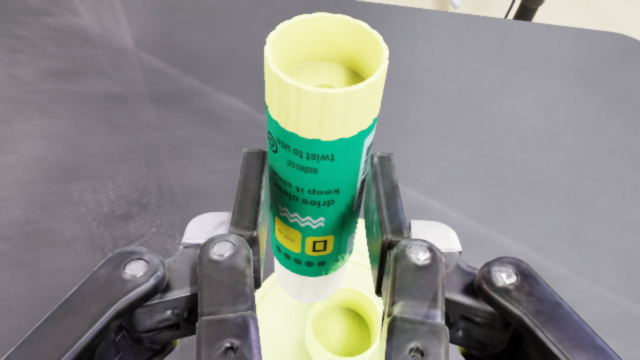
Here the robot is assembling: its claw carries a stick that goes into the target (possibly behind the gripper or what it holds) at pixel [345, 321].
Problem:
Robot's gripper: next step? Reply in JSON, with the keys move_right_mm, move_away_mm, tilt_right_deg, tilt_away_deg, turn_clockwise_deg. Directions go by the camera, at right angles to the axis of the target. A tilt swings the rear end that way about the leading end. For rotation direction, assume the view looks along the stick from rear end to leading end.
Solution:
{"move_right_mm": 17.6, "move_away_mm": -12.1, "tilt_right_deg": 2, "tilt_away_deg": -10, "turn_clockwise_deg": 0}
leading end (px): [309, 274]
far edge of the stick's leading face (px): [315, 248]
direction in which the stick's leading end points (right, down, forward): [-0.05, 0.62, 0.78]
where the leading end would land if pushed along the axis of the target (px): [308, 283]
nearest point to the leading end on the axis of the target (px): [348, 314]
